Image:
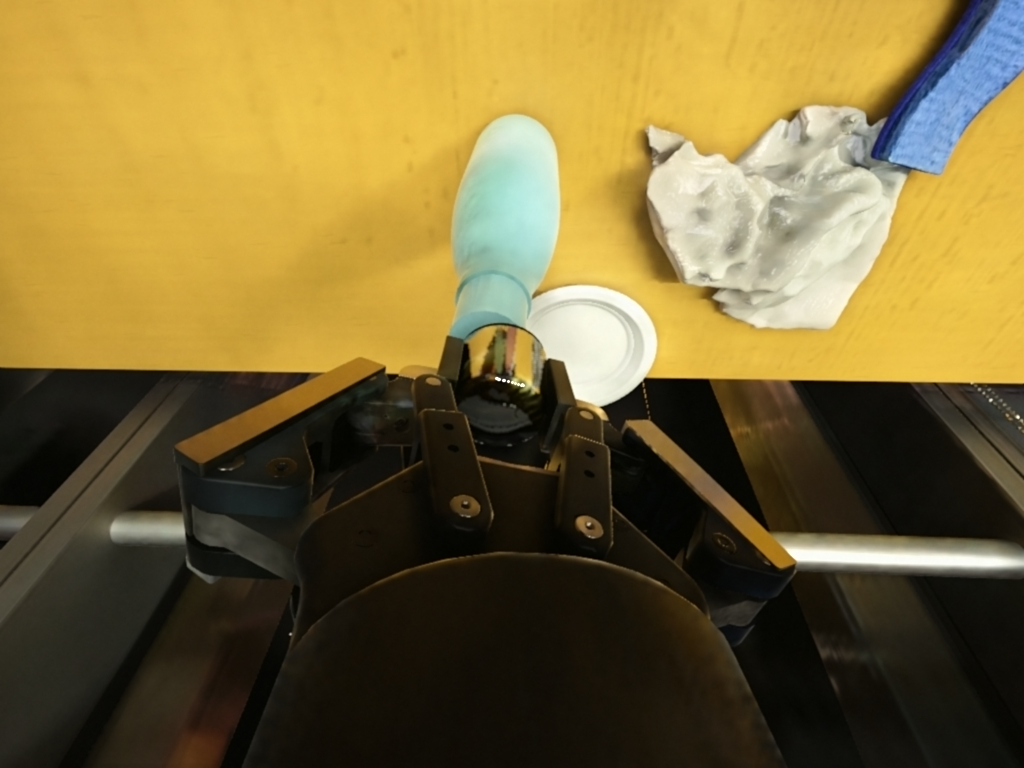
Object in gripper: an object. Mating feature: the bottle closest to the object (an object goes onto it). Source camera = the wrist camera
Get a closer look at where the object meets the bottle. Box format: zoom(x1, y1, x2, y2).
zoom(420, 230, 620, 430)
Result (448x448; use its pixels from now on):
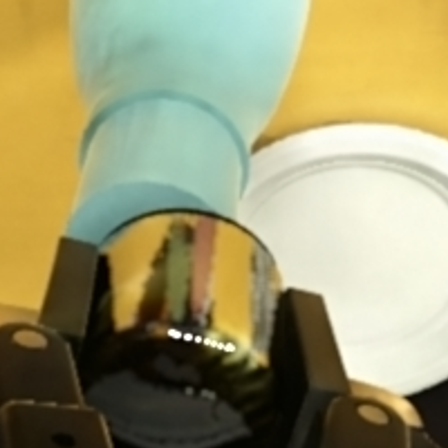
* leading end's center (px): (184,286)
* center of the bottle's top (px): (149,255)
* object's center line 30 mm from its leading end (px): (172,399)
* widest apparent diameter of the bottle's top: 172 px
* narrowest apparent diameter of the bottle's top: 136 px
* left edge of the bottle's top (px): (62,243)
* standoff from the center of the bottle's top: 3 mm
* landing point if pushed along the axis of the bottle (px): (185,277)
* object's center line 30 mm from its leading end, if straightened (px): (172,399)

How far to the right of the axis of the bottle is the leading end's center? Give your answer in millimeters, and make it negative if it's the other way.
7

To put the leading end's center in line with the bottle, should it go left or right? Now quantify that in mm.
left, 7 mm

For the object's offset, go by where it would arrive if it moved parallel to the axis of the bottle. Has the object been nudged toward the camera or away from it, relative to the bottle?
Away from it

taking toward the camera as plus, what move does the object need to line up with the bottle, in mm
+4 mm
